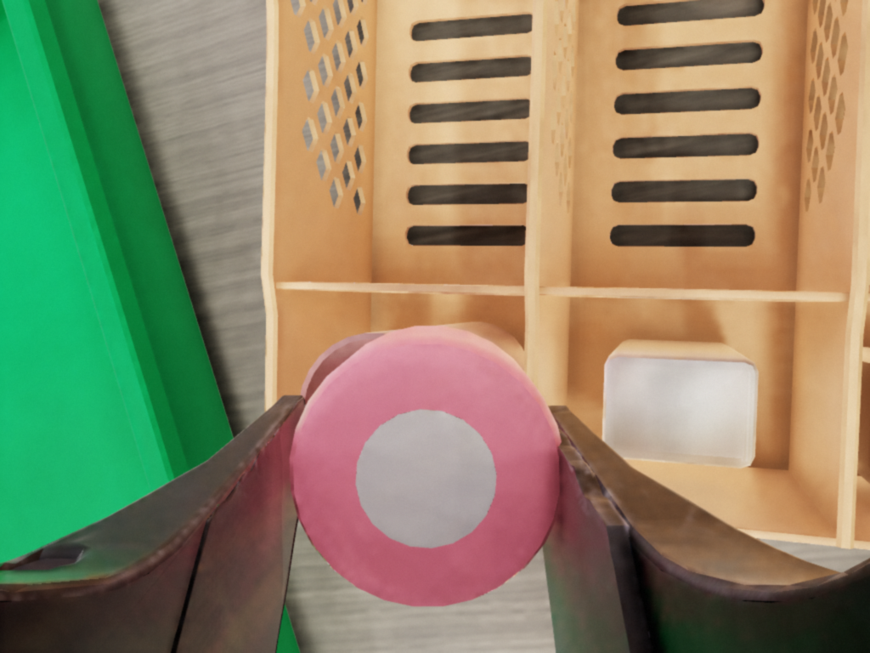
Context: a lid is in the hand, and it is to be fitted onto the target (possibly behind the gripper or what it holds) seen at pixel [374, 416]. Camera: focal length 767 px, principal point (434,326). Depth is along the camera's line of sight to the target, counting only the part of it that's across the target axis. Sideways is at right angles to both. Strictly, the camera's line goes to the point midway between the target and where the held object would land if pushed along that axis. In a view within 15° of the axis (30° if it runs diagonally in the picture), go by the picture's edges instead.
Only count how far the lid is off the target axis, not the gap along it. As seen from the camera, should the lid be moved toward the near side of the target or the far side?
far

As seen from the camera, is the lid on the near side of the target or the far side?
near

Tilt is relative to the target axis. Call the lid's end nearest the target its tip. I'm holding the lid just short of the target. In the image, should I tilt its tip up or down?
Down

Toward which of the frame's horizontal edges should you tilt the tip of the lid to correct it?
Toward the bottom edge

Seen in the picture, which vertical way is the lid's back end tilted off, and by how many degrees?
Down, 9°

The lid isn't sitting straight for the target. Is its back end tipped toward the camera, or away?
Toward
